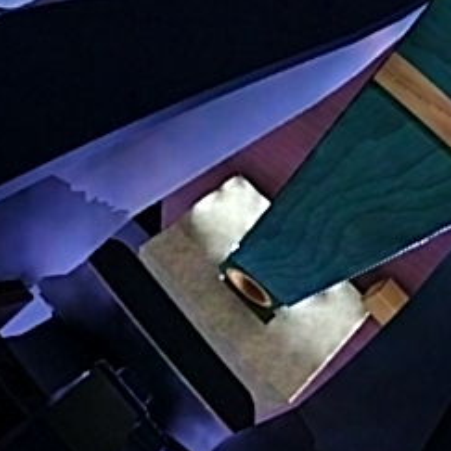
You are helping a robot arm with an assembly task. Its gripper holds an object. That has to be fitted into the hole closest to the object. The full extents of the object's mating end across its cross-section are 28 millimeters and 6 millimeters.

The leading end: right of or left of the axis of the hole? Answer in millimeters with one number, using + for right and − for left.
-3
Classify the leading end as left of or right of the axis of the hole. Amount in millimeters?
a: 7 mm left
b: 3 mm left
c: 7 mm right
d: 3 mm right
b
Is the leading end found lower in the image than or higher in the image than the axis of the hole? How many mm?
Higher, 1 mm
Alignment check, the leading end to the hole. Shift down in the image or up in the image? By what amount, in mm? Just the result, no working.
Down, 1 mm
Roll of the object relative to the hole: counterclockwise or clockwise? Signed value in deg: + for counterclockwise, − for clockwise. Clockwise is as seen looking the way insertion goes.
8
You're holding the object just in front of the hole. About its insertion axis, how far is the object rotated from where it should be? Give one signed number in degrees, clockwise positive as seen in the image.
-8°
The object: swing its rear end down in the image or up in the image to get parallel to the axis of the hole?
Up
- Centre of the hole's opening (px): (247, 296)
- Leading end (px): (245, 288)
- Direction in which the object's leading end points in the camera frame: [-0.23, 0.34, 0.91]
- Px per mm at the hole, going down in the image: 2.2
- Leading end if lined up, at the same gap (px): (252, 290)
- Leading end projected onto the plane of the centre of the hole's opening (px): (240, 294)
